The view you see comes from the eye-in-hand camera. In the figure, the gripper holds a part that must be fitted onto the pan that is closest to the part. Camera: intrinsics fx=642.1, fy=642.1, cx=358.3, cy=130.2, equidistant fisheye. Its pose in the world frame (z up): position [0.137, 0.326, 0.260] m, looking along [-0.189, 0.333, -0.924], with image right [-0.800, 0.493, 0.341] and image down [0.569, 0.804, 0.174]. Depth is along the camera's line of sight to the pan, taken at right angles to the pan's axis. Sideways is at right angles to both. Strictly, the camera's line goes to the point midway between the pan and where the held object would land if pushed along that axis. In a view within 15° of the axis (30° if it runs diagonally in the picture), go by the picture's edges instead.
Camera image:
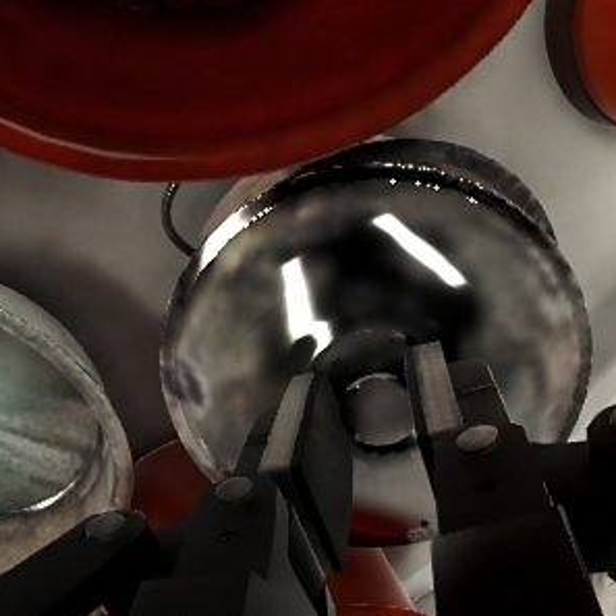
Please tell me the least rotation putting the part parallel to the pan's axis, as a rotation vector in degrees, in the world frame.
[-15, -13, 0]

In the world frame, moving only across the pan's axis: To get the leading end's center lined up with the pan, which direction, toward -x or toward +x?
-x

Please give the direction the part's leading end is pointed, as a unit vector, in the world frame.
[-0.23, 0.26, -0.94]

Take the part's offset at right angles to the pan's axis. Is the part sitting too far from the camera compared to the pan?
No

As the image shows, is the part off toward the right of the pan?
No

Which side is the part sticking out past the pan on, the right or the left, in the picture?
left

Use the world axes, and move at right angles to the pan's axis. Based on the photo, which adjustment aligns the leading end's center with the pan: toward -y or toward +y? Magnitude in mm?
8.4 mm +y

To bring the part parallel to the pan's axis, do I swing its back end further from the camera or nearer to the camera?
further

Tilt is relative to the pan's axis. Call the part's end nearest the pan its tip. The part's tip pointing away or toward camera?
away

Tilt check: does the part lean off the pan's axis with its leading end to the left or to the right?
right

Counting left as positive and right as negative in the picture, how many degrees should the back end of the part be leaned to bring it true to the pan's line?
-13°

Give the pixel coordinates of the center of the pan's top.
[392, 344]

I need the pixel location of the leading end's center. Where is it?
[378, 381]

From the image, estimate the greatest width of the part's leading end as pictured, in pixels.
431

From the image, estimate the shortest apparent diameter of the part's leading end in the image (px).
380

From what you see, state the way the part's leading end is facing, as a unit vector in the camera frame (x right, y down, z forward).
[-0.01, -0.08, 1.00]

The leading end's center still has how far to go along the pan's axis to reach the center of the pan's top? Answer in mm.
18.4 mm

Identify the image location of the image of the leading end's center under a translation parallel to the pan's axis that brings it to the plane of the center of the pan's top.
[348, 340]

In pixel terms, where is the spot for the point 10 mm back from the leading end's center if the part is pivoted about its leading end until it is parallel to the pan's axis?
[397, 407]

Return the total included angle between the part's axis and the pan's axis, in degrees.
20
